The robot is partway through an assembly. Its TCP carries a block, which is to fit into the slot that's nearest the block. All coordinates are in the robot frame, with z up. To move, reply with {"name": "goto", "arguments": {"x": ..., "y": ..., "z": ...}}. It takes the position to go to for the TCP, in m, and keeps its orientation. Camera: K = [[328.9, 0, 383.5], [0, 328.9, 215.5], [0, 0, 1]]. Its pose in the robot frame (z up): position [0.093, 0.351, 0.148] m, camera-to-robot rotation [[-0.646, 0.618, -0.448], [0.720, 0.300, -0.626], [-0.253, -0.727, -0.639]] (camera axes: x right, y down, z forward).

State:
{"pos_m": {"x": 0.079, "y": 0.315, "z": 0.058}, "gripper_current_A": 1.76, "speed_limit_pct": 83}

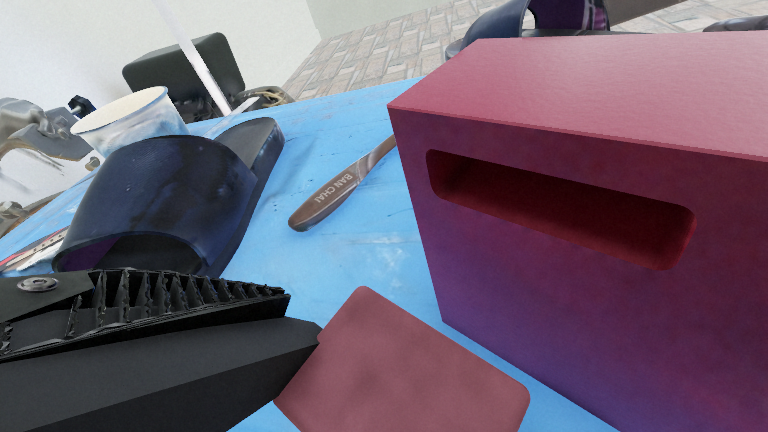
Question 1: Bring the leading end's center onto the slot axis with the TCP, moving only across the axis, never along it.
{"name": "goto", "arguments": {"x": 0.079, "y": 0.326, "z": 0.088}}

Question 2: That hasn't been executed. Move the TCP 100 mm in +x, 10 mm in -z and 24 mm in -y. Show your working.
Now at {"x": 0.079, "y": 0.315, "z": 0.058}
Move by {"x": 0.100, "y": -0.024, "z": -0.010}
x: 0.079 + 0.100 = 0.179
y: 0.315 - 0.024 = 0.291
z: 0.058 - 0.010 = 0.048
So: {"name": "goto", "arguments": {"x": 0.179, "y": 0.291, "z": 0.048}}
